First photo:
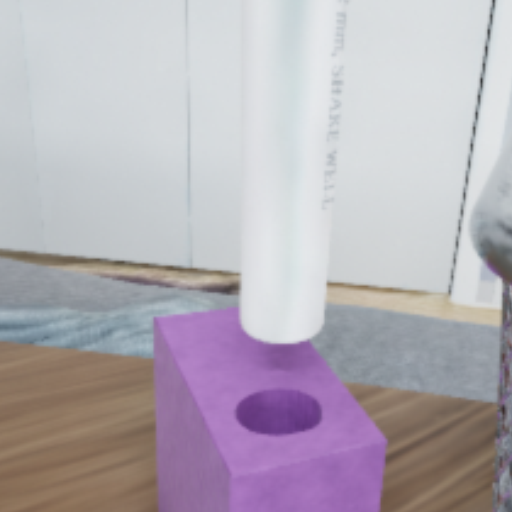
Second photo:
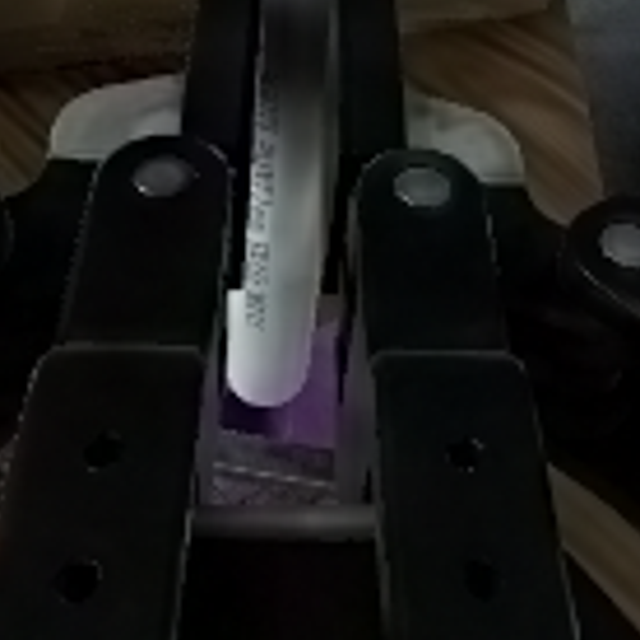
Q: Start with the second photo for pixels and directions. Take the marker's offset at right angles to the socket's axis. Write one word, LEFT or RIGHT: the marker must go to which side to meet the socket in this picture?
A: LEFT

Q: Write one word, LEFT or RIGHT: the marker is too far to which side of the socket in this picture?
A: RIGHT

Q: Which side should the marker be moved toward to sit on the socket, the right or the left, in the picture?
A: left

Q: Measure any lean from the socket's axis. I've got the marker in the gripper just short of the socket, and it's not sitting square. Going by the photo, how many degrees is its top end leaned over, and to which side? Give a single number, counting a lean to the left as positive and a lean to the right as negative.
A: 3.1°

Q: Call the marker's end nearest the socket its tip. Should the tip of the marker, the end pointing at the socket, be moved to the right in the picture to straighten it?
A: No

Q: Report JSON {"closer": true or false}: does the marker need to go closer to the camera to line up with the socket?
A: {"closer": true}

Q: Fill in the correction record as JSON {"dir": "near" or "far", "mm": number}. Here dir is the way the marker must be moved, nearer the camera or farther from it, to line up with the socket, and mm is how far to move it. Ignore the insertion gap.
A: {"dir": "near", "mm": 0.8}

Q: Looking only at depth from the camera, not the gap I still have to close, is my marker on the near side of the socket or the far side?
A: It's on the far side.
